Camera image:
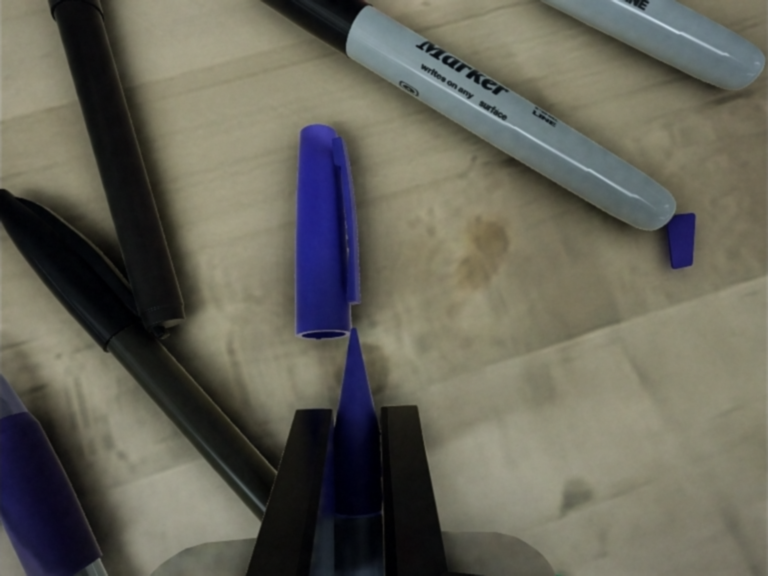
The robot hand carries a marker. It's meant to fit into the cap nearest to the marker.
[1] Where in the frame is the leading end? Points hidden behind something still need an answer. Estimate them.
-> (353, 327)

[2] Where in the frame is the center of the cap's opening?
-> (323, 335)

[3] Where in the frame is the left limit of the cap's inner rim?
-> (301, 336)

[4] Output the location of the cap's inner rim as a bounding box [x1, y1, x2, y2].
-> [301, 331, 346, 338]

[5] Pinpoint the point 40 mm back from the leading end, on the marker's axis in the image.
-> (360, 561)

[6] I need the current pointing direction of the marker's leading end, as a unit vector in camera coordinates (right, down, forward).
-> [-0.05, -0.97, 0.25]

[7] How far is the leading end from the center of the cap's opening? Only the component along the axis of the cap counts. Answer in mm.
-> 0.4 mm

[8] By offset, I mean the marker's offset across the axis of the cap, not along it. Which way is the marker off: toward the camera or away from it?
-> Toward the camera, 9.5 mm.

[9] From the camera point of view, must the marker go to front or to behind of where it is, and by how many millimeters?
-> To behind, 9.5 mm

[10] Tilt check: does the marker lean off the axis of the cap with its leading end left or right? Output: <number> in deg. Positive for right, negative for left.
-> 1

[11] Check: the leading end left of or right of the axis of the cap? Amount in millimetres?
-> right, 6.0 mm
